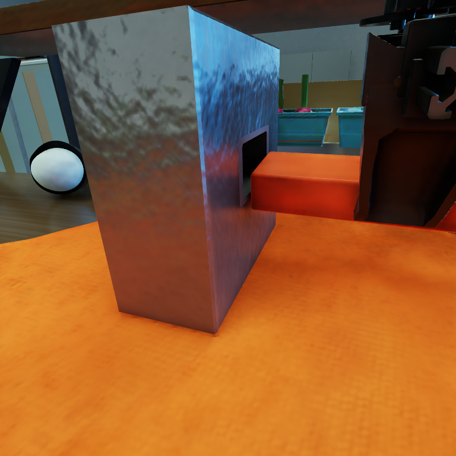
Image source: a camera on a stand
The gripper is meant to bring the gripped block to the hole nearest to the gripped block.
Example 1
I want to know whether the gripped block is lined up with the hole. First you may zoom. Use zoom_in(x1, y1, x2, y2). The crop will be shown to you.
zoom_in(230, 90, 420, 280)
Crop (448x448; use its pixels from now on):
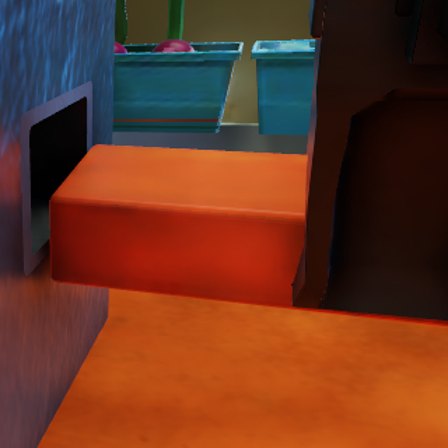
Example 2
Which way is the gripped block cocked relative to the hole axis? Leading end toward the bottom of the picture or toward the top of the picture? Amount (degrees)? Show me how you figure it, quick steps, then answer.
Leading end at [71, 208]
30 mm back along its center line: [257, 223]
If it were straight, that would be at [258, 218]
The difference has a component of 4.8 px toward the bottom of the picture
At about 6.48 px/mm, that's 4.8 / 6.48 = 0.7 mm
Its rear end leans asin(0.7 / 30) = 1° that way, so its leading end points toward the top of the picture
Answer: up, 1°
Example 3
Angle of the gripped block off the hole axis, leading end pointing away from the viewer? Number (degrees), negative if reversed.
-1
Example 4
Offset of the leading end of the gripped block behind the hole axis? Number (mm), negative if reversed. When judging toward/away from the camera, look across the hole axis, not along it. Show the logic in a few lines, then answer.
Leading end at [71, 208], hole at [62, 168]
Gap along the axis ≈ 0.7 mm
Pushed straight in, it lands at [67, 208]
Its miss has a component of 7.7 px away from the viewer
Scale that way ≈ 1.55 px/mm
Offset = 7.7 / 1.55 = 5.0 mm
Answer: 5.0
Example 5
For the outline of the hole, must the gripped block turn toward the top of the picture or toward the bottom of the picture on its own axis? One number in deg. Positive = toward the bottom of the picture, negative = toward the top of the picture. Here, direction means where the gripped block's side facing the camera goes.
-5
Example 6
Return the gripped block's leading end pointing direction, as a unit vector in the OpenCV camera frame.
[-0.94, -0.13, 0.32]
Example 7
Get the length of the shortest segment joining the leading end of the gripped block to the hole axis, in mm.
8.1 mm
